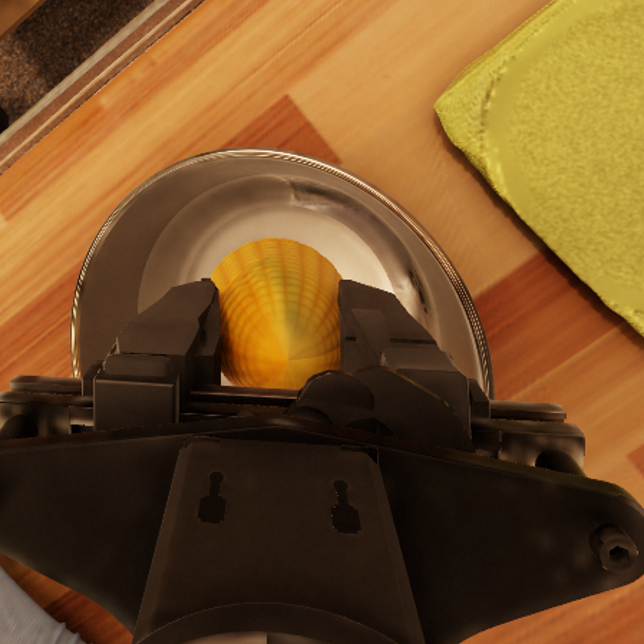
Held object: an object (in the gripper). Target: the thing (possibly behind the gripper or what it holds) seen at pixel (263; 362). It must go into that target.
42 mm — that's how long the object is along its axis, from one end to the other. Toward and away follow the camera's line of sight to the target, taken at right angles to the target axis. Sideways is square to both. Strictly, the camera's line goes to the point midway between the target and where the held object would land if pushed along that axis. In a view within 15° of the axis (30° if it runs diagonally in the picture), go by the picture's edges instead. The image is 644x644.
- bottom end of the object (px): (276, 316)
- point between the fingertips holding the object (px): (277, 334)
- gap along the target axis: 6.9 mm
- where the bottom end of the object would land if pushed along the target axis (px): (280, 309)
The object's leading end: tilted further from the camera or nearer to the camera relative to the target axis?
further
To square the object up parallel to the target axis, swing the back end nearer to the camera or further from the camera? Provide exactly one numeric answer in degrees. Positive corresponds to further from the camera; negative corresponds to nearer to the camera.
9
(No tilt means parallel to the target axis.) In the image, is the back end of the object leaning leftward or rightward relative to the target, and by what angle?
Rightward, 8°
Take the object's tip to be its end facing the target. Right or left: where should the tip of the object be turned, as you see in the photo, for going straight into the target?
right
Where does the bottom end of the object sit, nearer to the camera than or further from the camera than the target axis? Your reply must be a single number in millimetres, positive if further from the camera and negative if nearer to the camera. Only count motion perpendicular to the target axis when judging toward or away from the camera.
-15.1
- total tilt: 12°
